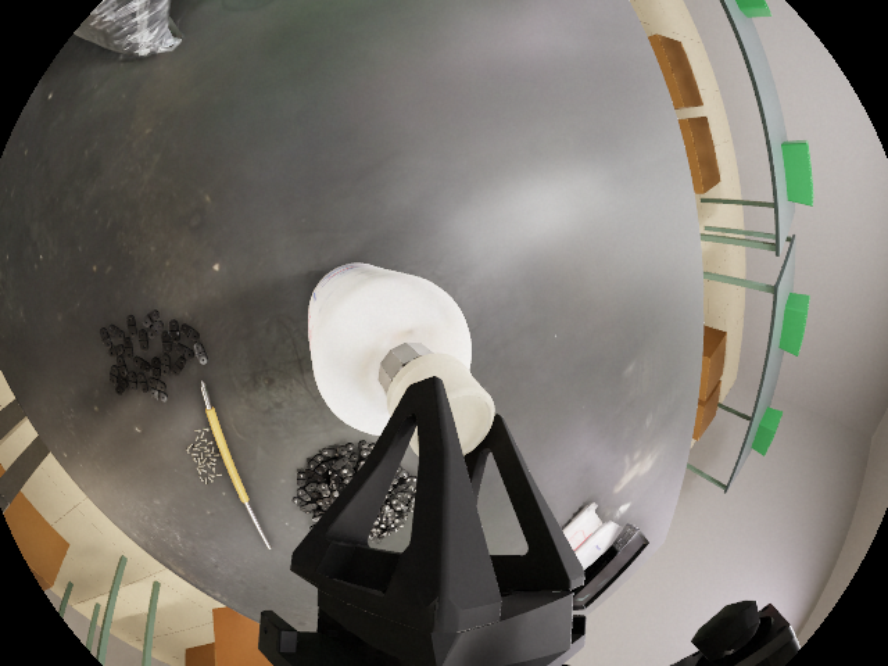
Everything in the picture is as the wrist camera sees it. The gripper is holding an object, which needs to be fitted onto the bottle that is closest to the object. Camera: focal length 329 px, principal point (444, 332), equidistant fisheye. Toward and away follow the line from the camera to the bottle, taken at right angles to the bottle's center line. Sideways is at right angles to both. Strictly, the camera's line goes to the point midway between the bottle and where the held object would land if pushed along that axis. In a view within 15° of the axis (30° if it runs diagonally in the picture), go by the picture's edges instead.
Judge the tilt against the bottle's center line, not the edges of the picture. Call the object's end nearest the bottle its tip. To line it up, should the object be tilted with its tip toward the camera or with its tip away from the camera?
Tilt it 8° with its tip away from the camera.
